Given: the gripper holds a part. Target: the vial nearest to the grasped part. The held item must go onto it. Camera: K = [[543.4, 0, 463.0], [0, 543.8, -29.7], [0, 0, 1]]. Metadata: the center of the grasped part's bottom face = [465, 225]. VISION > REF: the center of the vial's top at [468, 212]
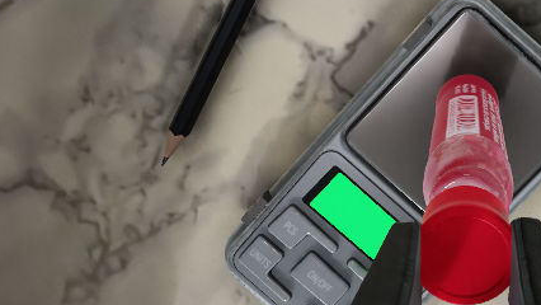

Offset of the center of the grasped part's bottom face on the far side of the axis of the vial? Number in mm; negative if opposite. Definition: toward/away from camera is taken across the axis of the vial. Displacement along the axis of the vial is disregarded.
+0.3
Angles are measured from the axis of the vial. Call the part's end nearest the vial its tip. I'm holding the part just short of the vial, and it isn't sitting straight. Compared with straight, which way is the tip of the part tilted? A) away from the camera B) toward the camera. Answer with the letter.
B
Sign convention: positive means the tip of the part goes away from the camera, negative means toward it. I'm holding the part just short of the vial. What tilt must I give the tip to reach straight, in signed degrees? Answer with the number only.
3
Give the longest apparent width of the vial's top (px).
82 px
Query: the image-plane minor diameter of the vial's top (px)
78 px
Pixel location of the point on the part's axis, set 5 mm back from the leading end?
[465, 242]
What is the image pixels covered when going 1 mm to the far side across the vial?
5.0
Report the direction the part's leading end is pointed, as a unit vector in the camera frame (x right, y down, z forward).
[0.00, -0.15, 0.99]
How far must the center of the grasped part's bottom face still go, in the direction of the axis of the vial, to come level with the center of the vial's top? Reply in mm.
3.9 mm
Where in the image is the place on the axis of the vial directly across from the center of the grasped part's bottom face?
[468, 223]
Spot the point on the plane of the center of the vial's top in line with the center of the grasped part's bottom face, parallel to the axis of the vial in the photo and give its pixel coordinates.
[465, 213]
